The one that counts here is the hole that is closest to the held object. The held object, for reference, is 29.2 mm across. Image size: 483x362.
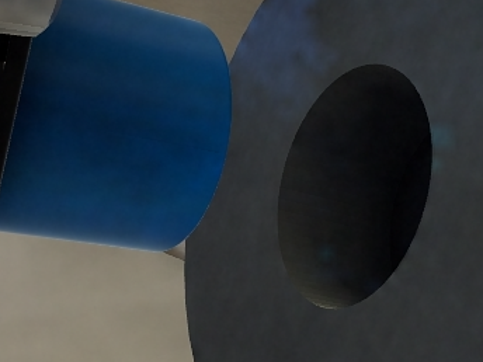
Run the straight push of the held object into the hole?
Not yet. Swing the held object's rear end 4° up in the image, pivoting on its leading end. Then slide it straight in.
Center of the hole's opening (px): x=349, y=185
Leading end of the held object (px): x=174, y=136
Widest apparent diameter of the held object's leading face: 234 px
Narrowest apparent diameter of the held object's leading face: 106 px
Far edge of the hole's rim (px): x=283, y=168
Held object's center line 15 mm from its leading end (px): x=58, y=114
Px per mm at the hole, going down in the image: 7.1
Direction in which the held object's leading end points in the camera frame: [0.77, 0.12, 0.63]
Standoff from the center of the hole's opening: 28.8 mm
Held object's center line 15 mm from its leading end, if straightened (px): x=61, y=106
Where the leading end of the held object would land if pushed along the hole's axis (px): x=356, y=185
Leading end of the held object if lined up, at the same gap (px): x=168, y=137
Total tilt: 4°
